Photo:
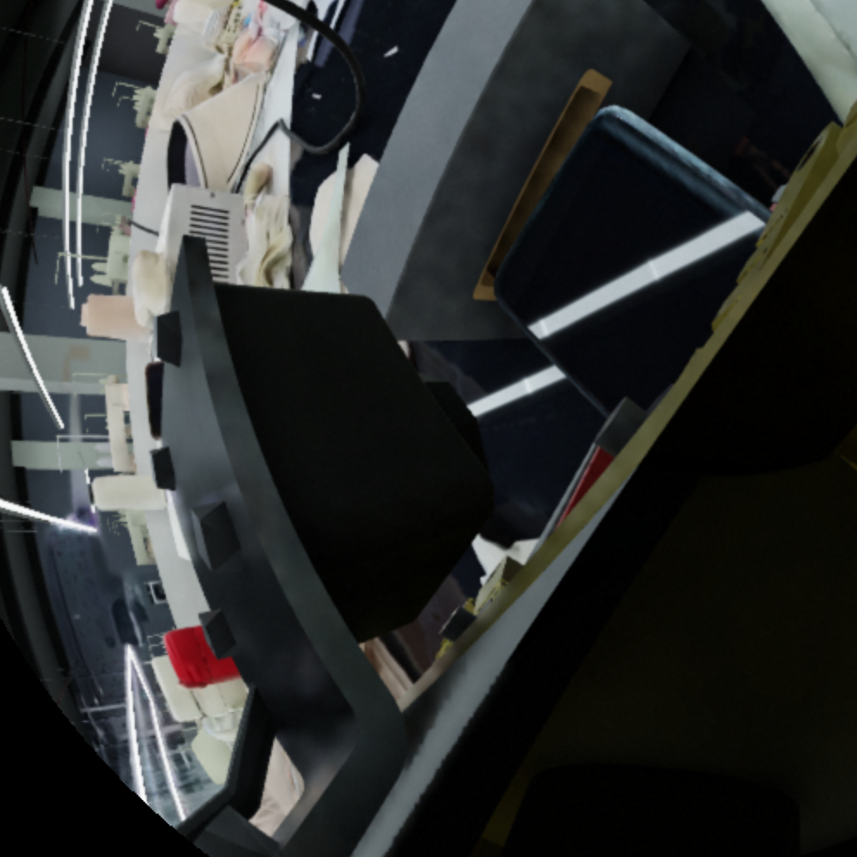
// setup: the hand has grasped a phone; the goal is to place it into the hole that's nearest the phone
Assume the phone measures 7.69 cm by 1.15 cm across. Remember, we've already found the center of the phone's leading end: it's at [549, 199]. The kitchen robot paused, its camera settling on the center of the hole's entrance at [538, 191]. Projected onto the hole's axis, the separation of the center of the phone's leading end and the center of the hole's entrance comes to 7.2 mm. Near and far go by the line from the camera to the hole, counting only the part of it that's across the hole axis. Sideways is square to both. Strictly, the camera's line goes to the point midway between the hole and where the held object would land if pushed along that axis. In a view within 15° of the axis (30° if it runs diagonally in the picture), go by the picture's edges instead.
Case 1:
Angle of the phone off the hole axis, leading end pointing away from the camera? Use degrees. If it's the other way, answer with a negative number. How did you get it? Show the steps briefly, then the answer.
If it were straight, the phone would be seen about 48° from end-on
It's seen about 53° from end-on
Its rear end leans 53 - 48 = 5° away from the camera, so its leading end points towards the camera
=> -5

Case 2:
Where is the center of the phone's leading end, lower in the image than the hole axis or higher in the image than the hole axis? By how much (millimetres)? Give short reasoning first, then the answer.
Leading end at [549, 199], hole at [538, 191]
Gap along the axis ≈ 7.2 mm
Pushed straight in, it lands at [536, 189]
Its miss has a component of 0.3 px up in the image
Scale that way ≈ 2.95 px/mm
Offset = 0.3 / 2.95 = 0.1 mm
=> higher, 0.1 mm

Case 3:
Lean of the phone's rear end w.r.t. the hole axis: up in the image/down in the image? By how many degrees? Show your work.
Leading end at [549, 199]
50 mm back along its center line: [655, 293]
If it were straight, that would be at [657, 281]
The difference has a component of 10.7 px down in the image
At about 3.56 px/mm, that's 10.7 / 3.56 = 3.0 mm
Its rear end leans asin(3.0 / 50) = 3° that way, so its leading end points up in the image
=> down, 3°
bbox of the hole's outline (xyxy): [478, 82, 603, 287]
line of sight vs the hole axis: 47°
